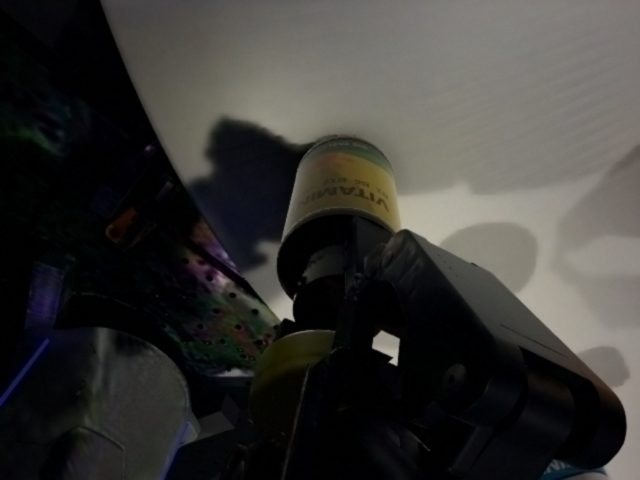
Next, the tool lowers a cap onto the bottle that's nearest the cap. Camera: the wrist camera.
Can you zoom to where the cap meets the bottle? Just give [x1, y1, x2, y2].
[180, 240, 410, 470]
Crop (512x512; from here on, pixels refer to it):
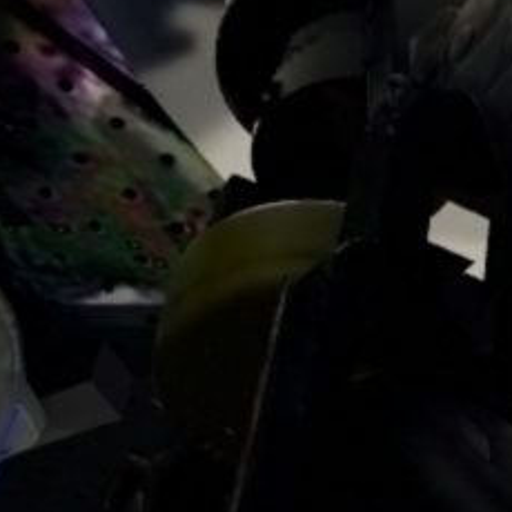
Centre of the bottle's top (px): (356, 162)
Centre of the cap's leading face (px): (313, 307)
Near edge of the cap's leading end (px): (318, 199)
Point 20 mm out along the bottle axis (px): (352, 258)
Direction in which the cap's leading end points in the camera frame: [0.04, -0.54, 0.84]
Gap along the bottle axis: 25 mm
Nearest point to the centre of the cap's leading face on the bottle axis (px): (351, 285)
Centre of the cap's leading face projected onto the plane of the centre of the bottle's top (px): (322, 183)
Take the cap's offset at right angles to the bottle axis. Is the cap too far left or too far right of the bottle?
left
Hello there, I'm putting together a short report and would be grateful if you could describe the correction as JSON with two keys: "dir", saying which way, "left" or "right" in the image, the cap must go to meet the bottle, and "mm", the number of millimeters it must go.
{"dir": "right", "mm": 5}
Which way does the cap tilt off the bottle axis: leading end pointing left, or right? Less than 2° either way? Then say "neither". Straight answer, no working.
neither
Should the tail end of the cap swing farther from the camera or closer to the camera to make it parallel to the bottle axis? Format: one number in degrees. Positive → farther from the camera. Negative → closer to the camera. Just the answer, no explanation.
-0.4
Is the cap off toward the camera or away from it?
away
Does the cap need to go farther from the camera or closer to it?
Closer to the camera, by 5 mm.
